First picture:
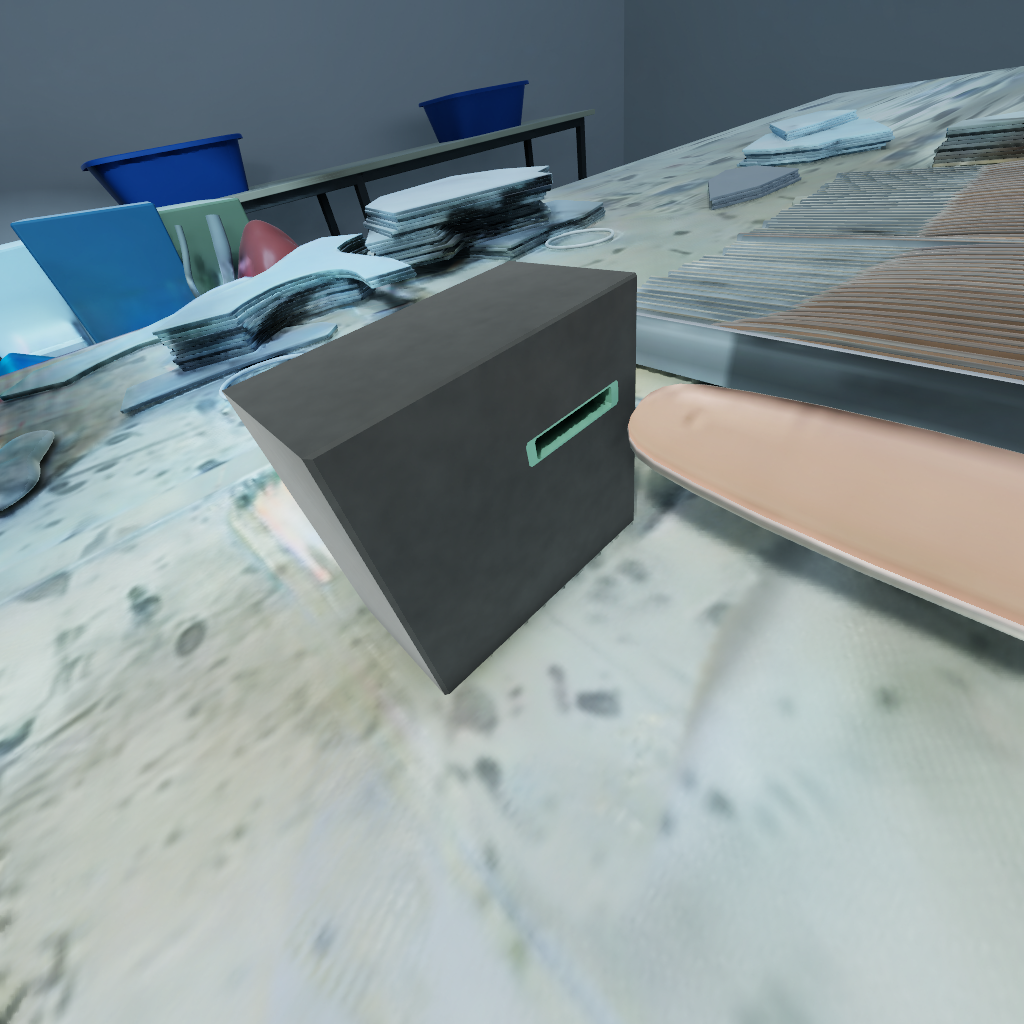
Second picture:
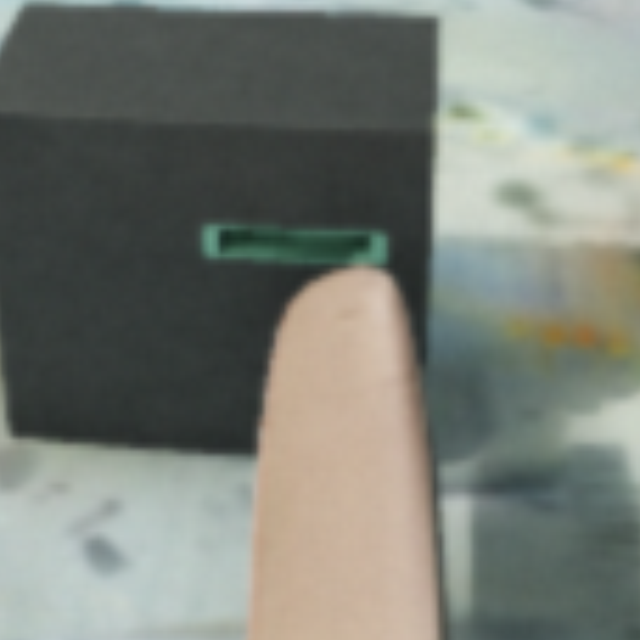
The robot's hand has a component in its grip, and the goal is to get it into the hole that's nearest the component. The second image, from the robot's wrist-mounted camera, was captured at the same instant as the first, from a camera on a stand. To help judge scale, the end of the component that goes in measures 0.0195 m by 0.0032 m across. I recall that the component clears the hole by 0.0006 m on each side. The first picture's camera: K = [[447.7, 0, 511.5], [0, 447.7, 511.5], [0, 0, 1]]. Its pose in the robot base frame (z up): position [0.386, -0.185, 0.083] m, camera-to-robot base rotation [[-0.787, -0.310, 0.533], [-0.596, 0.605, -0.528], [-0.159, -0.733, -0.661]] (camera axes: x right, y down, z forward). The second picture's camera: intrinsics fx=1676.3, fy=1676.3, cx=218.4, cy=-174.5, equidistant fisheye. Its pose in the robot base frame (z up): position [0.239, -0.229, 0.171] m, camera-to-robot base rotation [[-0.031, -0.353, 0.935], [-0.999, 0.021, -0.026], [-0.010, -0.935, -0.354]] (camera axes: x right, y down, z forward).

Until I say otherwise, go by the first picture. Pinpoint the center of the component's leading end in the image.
[637, 413]
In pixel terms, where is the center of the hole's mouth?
[575, 421]
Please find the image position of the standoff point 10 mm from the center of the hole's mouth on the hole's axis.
[622, 438]
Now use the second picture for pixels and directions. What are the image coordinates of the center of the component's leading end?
[342, 280]
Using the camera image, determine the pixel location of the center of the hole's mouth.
[295, 245]
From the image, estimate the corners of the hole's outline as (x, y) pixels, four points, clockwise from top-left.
[218, 229], [372, 235], [371, 261], [219, 254]
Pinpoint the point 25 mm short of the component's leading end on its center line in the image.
[345, 415]
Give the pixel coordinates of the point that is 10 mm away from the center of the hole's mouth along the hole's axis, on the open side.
[287, 289]
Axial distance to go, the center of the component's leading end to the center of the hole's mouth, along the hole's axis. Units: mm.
8.1 mm
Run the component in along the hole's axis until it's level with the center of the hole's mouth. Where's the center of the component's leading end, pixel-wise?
[346, 244]
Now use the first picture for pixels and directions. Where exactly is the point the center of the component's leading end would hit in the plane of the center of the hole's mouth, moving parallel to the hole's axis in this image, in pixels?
[600, 401]
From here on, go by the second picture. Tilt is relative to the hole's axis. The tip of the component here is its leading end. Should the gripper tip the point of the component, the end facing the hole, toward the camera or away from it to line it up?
Away from it
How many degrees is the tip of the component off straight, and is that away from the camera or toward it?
4°, toward the camera
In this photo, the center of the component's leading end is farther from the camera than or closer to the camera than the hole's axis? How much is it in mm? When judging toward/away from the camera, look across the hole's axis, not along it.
1.3 mm closer
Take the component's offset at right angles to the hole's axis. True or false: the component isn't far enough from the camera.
True
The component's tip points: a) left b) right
a
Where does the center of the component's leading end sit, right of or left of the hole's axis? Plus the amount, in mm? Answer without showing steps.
6.8 mm right
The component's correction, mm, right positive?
-6.8 mm
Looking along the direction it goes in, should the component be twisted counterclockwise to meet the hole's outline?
No.
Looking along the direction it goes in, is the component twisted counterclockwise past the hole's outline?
Yes.
